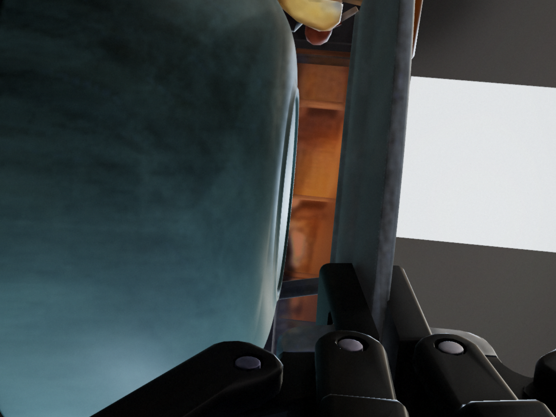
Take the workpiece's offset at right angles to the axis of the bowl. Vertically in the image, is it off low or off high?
Low

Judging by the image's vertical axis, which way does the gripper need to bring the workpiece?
Up
